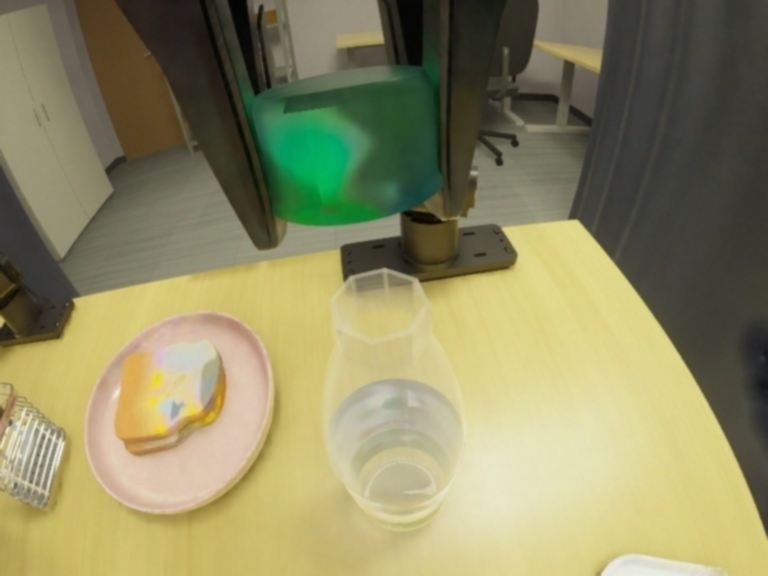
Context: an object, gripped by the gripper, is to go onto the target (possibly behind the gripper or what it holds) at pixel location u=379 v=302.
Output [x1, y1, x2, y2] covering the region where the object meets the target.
[190, 0, 590, 400]
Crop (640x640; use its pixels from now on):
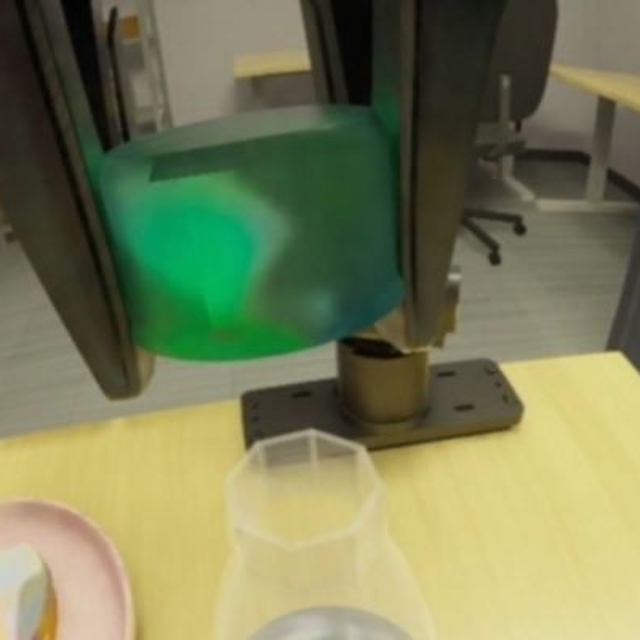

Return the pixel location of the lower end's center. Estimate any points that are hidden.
(264, 288)

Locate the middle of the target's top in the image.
(302, 484)

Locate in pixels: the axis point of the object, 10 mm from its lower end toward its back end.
(250, 203)

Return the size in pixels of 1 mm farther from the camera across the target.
4.8

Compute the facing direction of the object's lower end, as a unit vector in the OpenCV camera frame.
[0.12, 0.76, 0.64]

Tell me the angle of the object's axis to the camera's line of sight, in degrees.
68

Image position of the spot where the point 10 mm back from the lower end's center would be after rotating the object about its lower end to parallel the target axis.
(254, 205)

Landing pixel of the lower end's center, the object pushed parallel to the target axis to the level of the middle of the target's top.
(292, 494)

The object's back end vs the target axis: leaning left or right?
left

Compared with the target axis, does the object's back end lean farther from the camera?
yes

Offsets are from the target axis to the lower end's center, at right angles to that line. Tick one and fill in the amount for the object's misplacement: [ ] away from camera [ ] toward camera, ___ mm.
Toward camera, 2 mm

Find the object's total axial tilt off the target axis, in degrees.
6
